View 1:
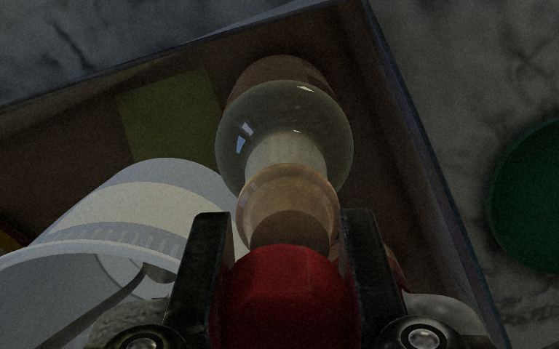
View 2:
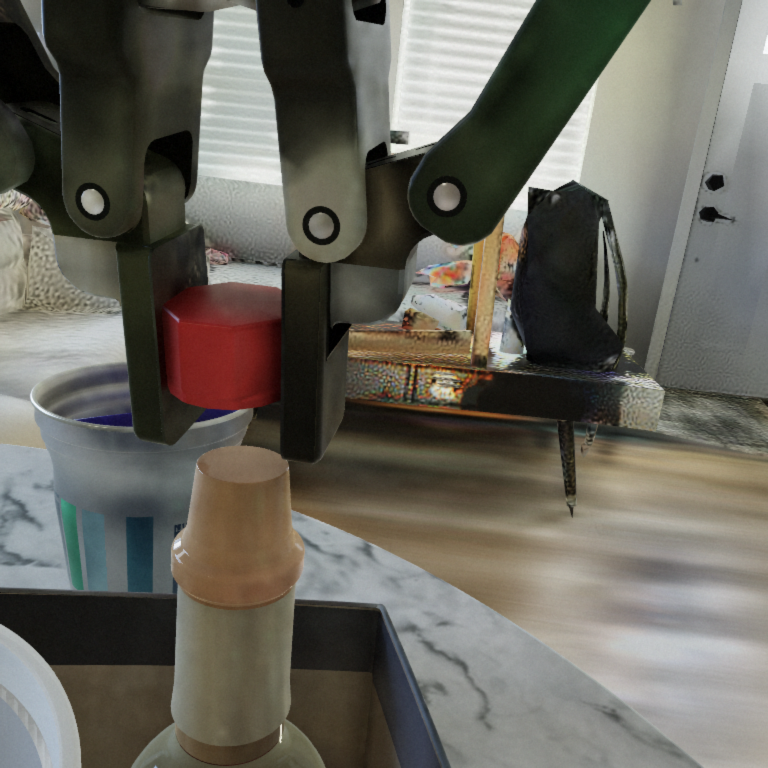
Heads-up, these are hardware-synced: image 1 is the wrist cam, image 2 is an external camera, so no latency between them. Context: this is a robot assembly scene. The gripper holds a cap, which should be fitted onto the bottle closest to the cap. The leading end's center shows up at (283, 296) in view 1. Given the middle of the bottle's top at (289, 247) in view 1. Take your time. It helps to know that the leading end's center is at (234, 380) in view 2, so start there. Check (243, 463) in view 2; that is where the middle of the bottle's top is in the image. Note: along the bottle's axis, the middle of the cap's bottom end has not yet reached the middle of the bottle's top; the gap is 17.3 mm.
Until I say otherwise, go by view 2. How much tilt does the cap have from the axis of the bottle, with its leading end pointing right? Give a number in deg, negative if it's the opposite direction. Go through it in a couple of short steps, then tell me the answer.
Leading end at (234, 380)
10 mm back along its center line: (232, 329)
If it were straight, that would be at (236, 327)
The difference has a component of 3.6 px left
At about 5.72 px/mm, that's 3.6 / 5.72 = 0.6 mm
Its back end leans asin(0.6 / 10) = 3° that way, so its leading end points right
Answer: 3
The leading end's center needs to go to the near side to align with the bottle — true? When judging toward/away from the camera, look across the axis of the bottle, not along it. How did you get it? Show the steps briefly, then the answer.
View 2: leading end at (234, 380), bottle at (243, 463)
View 1: leading end at (283, 296), bottle at (289, 247)
Let g be the gap along the axis, d the offset away from view 2's camera, and s the offset to the right in view 2
s ≈ -2.4 mm
In view 2 it looks 15.0 mm out along the axis: 0.91 g + 0.41 d = 15.0
In view 1 it looks 9.3 mm out along the axis: 0.4 g - 0.87 d - 0.29 s = 9.3
Solving: g = 17.3 mm, d = -1.9 mm
Answer: no
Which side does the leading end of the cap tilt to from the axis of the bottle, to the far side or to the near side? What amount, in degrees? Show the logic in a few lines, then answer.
If it were straight, the cap would be seen about 72° from end-on
It's seen about 65° from end-on
Its back end leans 72 - 65 = 7° to the near side, so its leading end points to the far side
Answer: far side, 7°
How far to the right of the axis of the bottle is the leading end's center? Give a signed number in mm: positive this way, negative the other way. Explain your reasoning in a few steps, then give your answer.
Leading end at (234, 380), bottle at (243, 463)
Gap along the axis ≈ 17.3 mm
Pushed straight on, it lands at (230, 466)
Its miss has a component of 12.9 px left
Scale that way ≈ 5.31 px/mm
Offset = 12.9 / 5.31 = 2.4 mm
Answer: -2.4
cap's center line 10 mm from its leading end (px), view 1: (284, 330)
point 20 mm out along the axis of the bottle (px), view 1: (292, 290)
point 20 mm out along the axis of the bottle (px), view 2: (248, 364)
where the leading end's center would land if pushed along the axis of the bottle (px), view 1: (282, 258)
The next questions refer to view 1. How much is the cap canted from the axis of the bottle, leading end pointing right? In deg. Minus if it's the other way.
1
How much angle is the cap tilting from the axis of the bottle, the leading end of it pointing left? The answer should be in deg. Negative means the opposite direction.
-1
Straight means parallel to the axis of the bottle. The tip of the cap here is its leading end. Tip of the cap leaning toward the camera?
Yes
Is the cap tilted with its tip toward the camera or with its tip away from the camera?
It's tilted 8° with its tip toward the camera.
